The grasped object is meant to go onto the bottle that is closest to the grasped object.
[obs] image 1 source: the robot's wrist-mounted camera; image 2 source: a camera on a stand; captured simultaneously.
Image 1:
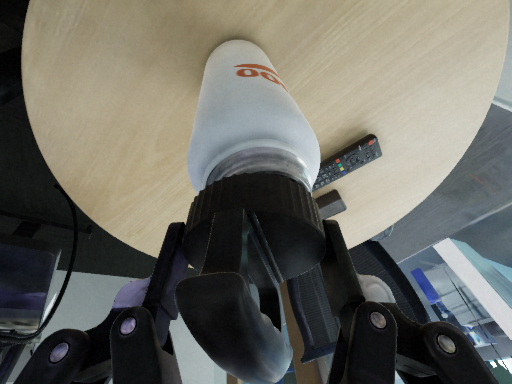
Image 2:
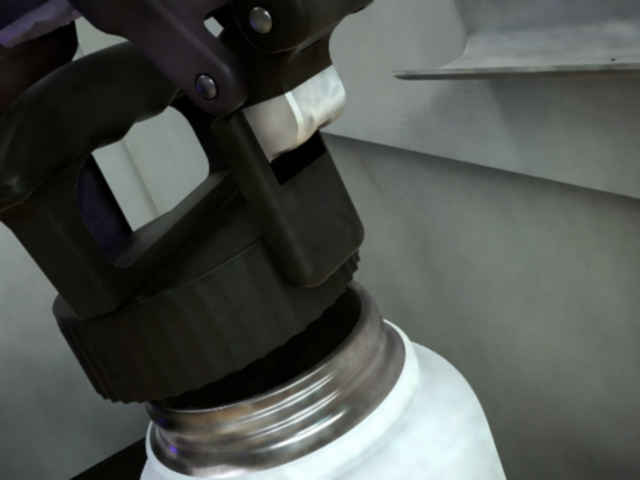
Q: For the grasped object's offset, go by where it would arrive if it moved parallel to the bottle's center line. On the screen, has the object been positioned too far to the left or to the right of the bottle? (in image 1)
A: It has been positioned too far to the left.
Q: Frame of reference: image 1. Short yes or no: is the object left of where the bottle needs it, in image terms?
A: Yes
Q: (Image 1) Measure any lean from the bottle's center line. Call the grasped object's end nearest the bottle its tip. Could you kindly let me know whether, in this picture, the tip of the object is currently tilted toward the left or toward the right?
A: The tip is tilted toward the right.
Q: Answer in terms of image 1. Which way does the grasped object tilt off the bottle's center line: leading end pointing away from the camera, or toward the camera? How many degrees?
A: toward, 1°
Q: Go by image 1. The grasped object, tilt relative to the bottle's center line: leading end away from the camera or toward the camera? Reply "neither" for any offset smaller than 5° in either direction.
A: neither
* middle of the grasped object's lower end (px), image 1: (254, 220)
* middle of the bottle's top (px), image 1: (262, 210)
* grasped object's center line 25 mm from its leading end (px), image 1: (254, 263)
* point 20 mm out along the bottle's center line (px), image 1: (267, 240)
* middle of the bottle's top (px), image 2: (254, 334)
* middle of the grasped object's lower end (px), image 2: (227, 313)
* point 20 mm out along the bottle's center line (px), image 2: (222, 261)
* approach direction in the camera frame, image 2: [0.33, 0.87, 0.36]
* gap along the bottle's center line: 6 mm
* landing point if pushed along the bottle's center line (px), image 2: (237, 334)
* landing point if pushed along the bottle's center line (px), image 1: (253, 211)
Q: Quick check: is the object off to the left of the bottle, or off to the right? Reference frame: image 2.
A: It's off to the left.
